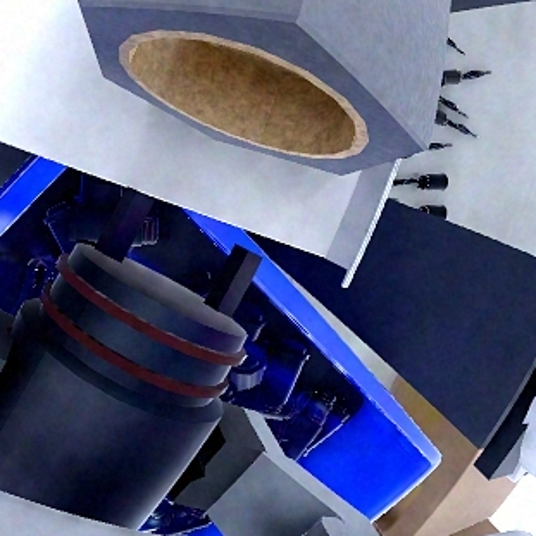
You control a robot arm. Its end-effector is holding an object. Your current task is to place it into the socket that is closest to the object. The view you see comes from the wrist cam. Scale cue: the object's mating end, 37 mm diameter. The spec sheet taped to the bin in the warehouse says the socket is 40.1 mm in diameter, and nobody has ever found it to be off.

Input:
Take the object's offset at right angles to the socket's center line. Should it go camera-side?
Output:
Yes.

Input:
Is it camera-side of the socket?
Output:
No.

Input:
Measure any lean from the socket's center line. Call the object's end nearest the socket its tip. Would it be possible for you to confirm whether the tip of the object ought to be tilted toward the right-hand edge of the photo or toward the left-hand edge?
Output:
It ought to be tilted toward the left-hand edge.

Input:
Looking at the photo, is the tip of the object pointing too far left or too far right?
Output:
It's pointing too far right.

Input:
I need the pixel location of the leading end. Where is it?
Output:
(196, 222)

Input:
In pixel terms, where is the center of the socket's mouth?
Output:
(240, 104)

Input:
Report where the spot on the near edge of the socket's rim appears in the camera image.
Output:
(257, 54)

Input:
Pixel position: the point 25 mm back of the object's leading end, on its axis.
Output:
(128, 345)

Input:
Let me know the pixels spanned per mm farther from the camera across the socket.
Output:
1.9

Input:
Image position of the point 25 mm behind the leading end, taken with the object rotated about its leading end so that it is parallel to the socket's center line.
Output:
(140, 351)

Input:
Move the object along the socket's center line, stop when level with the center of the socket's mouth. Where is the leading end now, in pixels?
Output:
(237, 117)

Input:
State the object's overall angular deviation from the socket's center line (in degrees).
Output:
5
